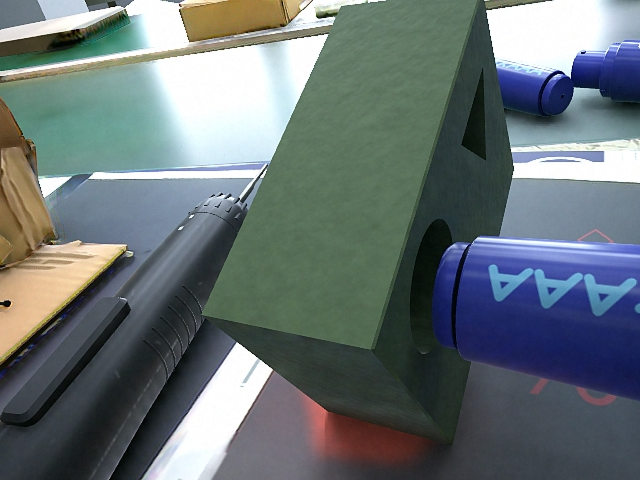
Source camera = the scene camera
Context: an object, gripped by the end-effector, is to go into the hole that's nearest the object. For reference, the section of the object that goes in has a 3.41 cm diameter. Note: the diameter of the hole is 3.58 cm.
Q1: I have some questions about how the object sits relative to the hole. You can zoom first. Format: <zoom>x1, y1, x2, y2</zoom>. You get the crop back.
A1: <zoom>270, 90, 640, 460</zoom>
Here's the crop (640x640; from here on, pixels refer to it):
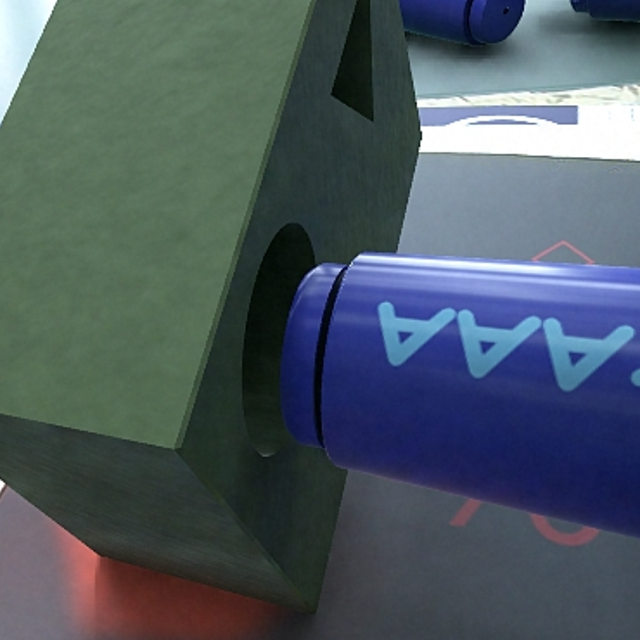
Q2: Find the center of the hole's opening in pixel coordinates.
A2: (283, 339)
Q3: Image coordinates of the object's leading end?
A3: (300, 351)
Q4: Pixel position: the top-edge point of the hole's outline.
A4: (298, 223)
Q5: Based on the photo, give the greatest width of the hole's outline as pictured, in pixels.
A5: 235 px
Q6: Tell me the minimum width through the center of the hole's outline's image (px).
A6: 71 px
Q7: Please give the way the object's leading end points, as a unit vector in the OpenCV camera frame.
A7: [-0.87, -0.10, 0.48]
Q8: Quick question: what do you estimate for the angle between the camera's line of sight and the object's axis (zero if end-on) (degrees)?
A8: 74 deg
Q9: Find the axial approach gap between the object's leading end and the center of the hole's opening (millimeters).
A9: 2.5 mm
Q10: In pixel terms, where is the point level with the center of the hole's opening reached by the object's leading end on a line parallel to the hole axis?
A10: (285, 349)
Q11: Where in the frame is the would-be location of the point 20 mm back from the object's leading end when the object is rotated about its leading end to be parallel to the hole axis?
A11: (437, 370)
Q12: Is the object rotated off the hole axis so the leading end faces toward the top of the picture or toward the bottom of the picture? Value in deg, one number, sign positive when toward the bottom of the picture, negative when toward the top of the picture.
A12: 0
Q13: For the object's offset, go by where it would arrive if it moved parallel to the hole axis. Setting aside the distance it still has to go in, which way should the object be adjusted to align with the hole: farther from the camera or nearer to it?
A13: Nearer
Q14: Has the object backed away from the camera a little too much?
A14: Yes
